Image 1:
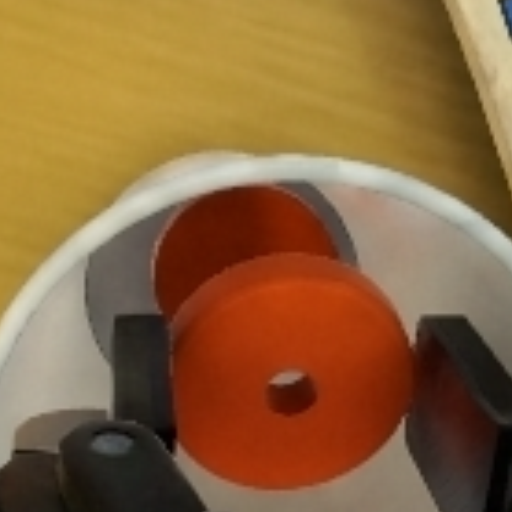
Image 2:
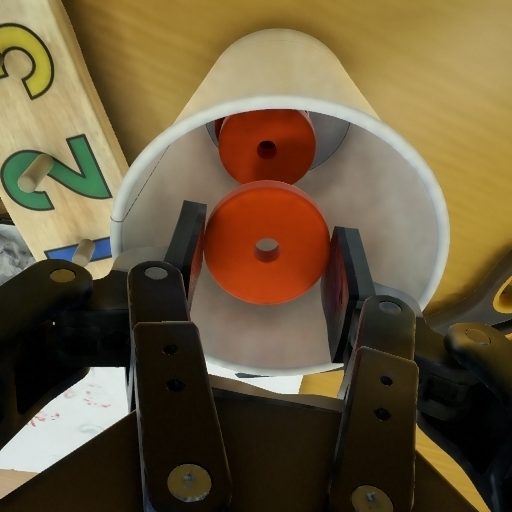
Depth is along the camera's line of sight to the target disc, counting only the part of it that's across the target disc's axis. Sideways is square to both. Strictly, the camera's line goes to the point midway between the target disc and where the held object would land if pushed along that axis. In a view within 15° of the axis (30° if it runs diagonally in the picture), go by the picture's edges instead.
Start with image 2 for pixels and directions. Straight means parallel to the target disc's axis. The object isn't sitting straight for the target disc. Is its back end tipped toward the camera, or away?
Toward
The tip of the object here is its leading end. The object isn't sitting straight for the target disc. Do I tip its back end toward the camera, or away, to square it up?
Away
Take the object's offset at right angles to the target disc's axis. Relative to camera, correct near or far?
Near
